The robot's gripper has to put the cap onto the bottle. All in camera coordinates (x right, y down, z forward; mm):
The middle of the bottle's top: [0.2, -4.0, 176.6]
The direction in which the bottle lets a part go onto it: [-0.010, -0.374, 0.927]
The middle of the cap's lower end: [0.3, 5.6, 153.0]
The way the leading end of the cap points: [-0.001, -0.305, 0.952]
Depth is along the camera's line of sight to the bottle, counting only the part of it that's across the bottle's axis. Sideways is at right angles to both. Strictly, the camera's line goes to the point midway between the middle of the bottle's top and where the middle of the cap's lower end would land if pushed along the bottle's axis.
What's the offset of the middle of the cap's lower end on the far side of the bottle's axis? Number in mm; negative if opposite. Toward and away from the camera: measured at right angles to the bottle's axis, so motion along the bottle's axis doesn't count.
0
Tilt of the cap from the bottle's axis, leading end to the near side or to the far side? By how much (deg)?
Far side, 4°
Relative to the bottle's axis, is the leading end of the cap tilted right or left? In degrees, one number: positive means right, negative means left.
0
